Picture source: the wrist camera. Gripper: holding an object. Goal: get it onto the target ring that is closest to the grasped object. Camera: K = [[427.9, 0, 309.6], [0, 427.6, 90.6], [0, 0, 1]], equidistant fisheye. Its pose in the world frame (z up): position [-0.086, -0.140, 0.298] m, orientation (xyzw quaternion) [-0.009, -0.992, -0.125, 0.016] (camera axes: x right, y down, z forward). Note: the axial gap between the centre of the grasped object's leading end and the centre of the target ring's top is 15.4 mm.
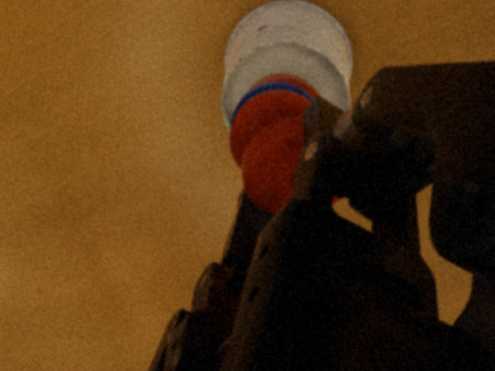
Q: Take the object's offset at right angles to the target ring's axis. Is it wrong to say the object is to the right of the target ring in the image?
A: No

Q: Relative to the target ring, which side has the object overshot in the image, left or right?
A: Right

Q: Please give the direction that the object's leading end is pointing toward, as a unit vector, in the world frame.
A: [0.19, -0.25, -0.95]

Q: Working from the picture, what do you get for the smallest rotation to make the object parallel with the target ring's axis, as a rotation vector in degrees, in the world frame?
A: [15, 11, 0]

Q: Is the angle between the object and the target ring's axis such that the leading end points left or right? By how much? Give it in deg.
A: Left, 12 degrees

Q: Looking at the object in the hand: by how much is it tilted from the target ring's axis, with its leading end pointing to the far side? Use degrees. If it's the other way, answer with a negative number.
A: -14

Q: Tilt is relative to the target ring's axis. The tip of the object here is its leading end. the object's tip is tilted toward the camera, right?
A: yes

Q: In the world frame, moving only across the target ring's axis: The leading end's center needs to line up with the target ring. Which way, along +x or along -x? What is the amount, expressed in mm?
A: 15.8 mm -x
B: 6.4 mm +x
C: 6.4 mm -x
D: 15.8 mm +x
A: B
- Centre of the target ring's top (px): (278, 143)
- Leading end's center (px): (296, 160)
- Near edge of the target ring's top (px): (280, 95)
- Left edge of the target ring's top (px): (229, 141)
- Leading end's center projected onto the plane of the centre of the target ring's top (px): (295, 144)
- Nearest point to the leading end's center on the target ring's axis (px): (277, 160)
